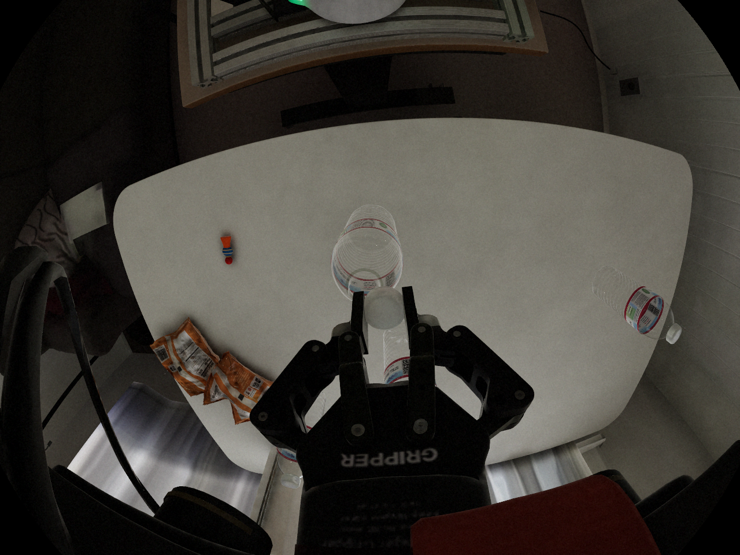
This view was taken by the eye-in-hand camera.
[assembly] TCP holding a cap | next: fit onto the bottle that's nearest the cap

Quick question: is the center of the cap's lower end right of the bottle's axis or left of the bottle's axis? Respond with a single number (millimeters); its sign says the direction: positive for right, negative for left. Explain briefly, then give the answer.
Leading end at [384, 305], bottle at [363, 292]
Gap along the axis ≈ 8.2 mm
Pushed straight on, it lands at [383, 299]
Its miss has a component of 19.9 px right
Scale that way ≈ 1.42 px/mm
Offset = 19.9 / 1.42 = 14.0 mm
So: 14.0

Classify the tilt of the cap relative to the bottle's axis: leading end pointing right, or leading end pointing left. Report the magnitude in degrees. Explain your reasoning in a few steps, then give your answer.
Leading end at [384, 305]
10 mm back along its center line: [384, 311]
If it were straight, that would be at [384, 312]
The difference has a component of 0.3 px left
At about 1.54 px/mm, that's 0.3 / 1.54 = 0.2 mm
Its back end leans asin(0.2 / 10) = 1° that way, so its leading end points right
So: 1° right

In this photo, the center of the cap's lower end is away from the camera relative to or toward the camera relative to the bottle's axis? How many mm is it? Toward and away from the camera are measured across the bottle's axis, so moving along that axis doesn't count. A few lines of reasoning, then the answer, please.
Leading end at [384, 305], bottle at [363, 292]
Gap along the axis ≈ 8.2 mm
Pushed straight on, it lands at [383, 299]
Its miss has a component of 7.5 px away from the camera
Scale that way ≈ 1.27 px/mm
Offset = 7.5 / 1.27 = 5.9 mm
So: 5.9 mm away

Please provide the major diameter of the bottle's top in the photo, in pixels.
32

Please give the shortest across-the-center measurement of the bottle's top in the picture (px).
29

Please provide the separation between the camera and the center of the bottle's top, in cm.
20.0 cm
